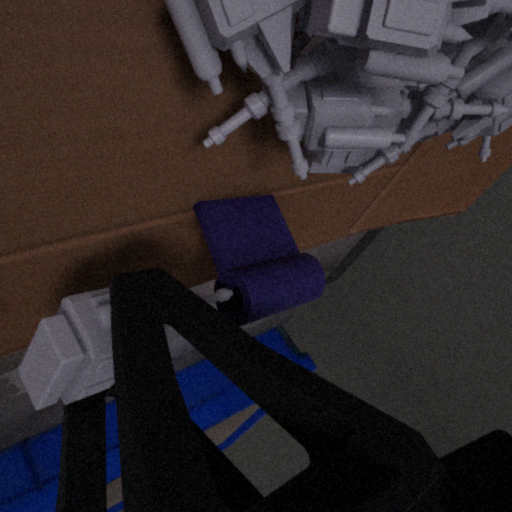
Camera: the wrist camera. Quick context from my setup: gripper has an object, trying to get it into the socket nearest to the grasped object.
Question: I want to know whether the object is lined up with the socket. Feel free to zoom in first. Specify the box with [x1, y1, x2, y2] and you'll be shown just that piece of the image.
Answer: [180, 220, 280, 320]
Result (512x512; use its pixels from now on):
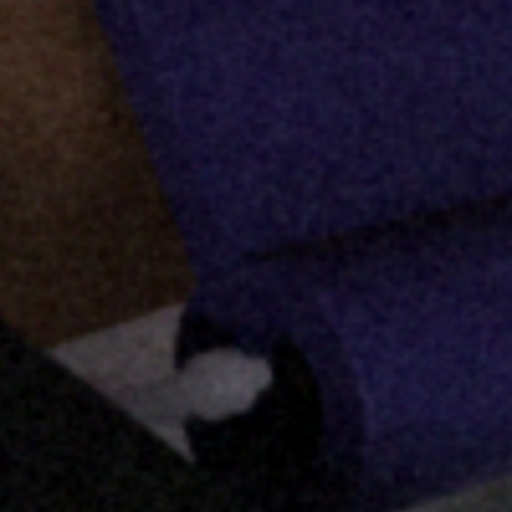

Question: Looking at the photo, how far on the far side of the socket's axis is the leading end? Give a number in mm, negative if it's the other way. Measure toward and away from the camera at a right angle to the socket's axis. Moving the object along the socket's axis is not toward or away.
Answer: -2.7

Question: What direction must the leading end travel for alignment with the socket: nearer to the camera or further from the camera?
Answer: further

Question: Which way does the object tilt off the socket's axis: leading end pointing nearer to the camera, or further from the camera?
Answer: further

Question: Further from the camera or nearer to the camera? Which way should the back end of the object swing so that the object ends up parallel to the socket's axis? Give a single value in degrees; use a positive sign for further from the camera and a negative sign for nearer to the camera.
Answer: 5

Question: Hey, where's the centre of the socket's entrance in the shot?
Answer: (265, 401)

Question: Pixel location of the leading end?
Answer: (259, 372)

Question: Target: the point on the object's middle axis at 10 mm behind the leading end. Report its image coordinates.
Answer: (148, 404)

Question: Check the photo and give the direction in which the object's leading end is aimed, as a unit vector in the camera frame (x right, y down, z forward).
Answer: [0.66, -0.14, 0.74]

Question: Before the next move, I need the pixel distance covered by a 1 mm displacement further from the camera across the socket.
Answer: 9.2

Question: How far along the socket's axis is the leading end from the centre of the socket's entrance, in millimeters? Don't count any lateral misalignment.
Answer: 2.0 mm

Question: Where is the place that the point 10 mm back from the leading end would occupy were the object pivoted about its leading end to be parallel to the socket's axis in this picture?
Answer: (139, 405)

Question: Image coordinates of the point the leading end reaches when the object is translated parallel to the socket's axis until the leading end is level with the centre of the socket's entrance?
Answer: (281, 366)
